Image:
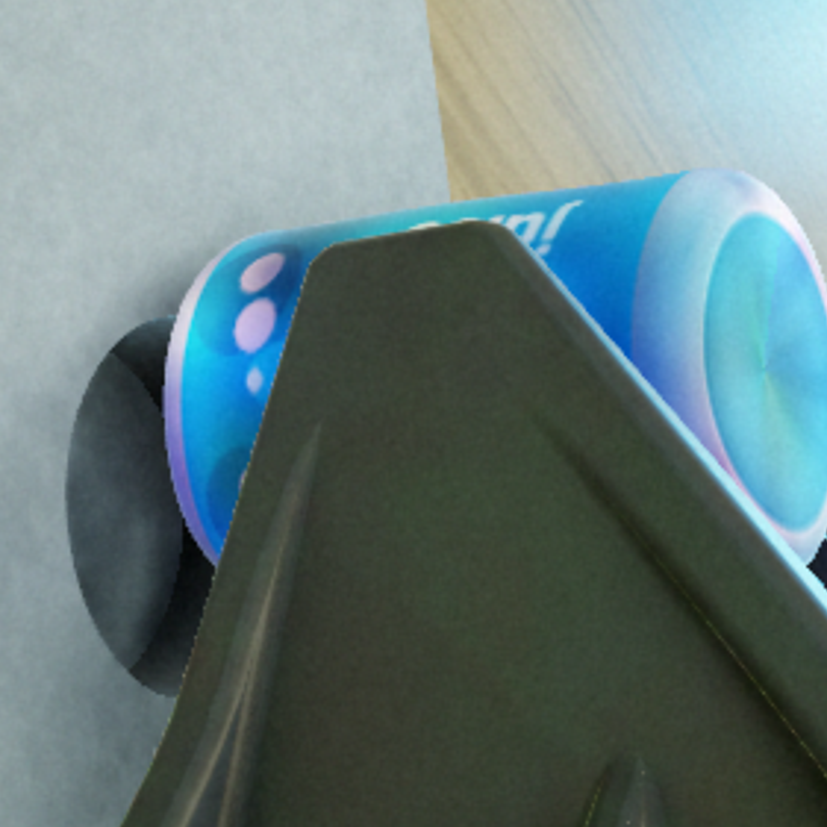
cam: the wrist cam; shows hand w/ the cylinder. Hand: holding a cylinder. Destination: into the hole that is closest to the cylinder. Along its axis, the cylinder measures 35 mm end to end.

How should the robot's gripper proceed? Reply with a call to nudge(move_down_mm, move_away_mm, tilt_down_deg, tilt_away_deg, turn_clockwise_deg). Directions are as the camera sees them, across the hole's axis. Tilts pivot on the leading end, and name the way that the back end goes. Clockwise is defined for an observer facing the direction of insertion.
nudge(5.0, -2.3, -1, 0, 0)
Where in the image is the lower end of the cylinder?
[252, 418]
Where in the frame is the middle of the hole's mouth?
[195, 505]
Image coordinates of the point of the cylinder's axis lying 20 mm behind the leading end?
[531, 395]
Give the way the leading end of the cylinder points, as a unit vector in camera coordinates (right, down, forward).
[-0.80, 0.10, 0.59]
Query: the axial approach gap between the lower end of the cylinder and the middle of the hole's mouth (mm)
3 mm
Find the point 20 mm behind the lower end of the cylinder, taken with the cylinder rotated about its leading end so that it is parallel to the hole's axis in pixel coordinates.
[531, 388]
